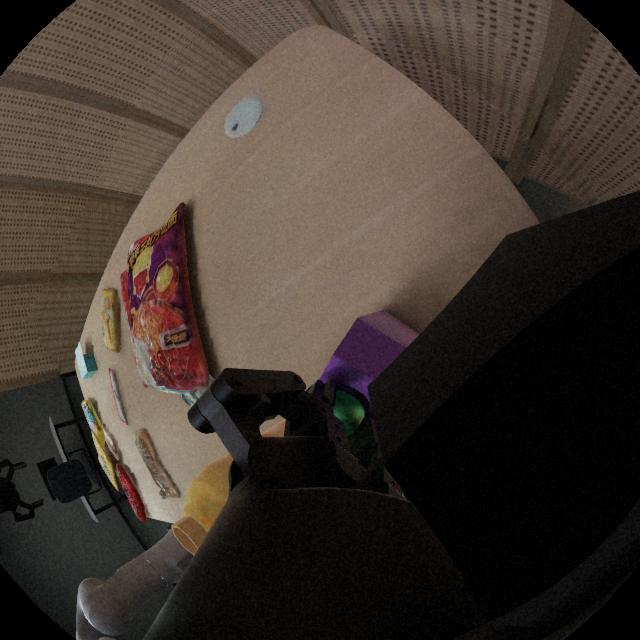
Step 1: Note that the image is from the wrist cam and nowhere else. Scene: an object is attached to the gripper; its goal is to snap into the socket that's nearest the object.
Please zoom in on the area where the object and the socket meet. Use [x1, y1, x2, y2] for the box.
[290, 340, 390, 440]
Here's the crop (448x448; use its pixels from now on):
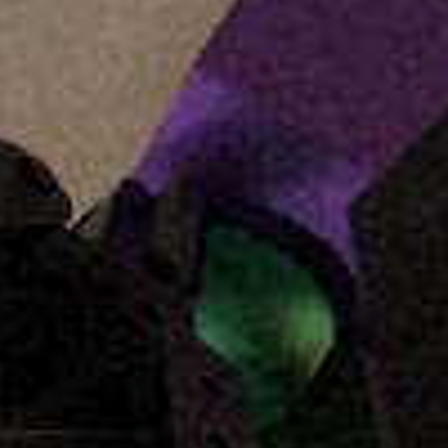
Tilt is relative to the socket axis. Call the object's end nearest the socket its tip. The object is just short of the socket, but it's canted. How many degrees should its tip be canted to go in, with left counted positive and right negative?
+4°
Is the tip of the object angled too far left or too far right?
Too far right
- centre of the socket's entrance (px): (259, 268)
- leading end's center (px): (247, 290)
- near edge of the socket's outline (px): (288, 216)
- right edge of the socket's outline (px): (354, 318)
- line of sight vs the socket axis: 59°
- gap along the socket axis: 5 mm
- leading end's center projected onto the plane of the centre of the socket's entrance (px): (259, 267)
